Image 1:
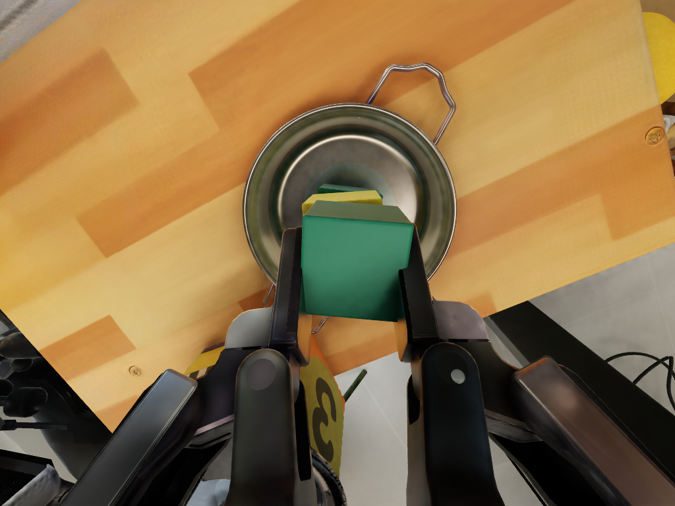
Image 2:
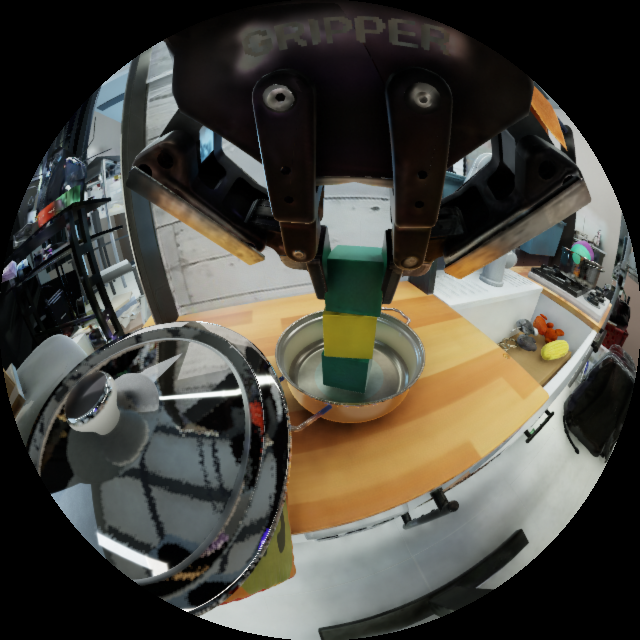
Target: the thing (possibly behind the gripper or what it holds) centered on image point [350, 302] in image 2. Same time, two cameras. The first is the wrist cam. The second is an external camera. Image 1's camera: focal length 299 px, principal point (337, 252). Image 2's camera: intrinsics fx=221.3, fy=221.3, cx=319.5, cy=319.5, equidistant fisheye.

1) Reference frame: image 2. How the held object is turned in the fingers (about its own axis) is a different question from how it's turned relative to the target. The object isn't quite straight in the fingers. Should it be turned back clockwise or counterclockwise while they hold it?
It should be turned back counterclockwise, 7 degrees.
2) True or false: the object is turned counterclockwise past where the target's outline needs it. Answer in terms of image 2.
False
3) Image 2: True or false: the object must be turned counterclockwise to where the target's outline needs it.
True
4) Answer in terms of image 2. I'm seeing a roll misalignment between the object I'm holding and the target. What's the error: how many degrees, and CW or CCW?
8° CW
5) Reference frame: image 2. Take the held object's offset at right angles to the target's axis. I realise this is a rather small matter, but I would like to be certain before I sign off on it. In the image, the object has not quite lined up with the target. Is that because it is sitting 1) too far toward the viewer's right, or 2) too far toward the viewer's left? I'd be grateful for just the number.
1
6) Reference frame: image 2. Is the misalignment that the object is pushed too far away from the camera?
No
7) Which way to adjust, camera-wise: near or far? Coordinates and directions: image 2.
Far.
